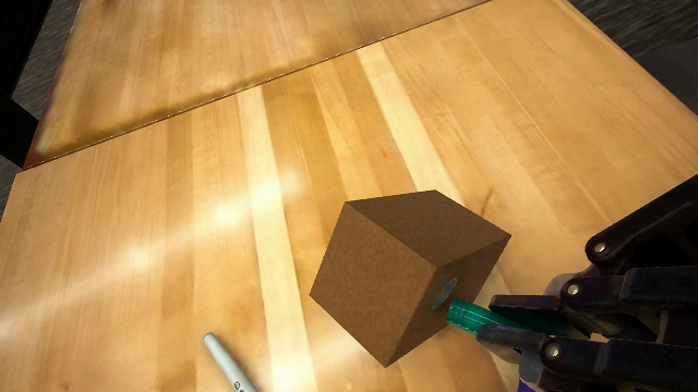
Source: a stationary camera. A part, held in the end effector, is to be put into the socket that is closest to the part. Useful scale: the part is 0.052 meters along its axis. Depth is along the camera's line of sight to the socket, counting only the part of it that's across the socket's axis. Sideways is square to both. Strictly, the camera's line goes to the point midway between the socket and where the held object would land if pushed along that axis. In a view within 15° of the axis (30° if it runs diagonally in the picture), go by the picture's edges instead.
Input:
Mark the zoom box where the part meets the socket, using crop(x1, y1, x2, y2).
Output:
crop(400, 260, 510, 370)
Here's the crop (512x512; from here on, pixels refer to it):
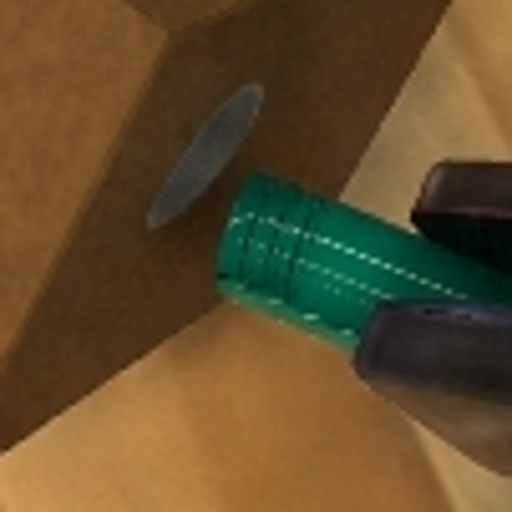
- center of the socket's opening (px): (205, 157)
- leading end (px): (235, 230)
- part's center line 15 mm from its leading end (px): (378, 288)
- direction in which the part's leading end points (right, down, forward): [-0.84, -0.26, 0.48]
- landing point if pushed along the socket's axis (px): (198, 202)
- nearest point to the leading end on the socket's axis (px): (243, 186)
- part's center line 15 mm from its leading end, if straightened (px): (359, 325)
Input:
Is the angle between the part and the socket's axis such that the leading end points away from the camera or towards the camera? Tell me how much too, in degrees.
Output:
towards, 1 degree
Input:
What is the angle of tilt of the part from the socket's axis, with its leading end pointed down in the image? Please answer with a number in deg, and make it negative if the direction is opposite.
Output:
16
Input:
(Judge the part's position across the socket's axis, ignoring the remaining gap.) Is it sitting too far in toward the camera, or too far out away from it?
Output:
Too far out away from it
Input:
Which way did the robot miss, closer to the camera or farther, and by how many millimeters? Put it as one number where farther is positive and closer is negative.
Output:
+8.6 mm
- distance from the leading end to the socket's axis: 9.5 mm
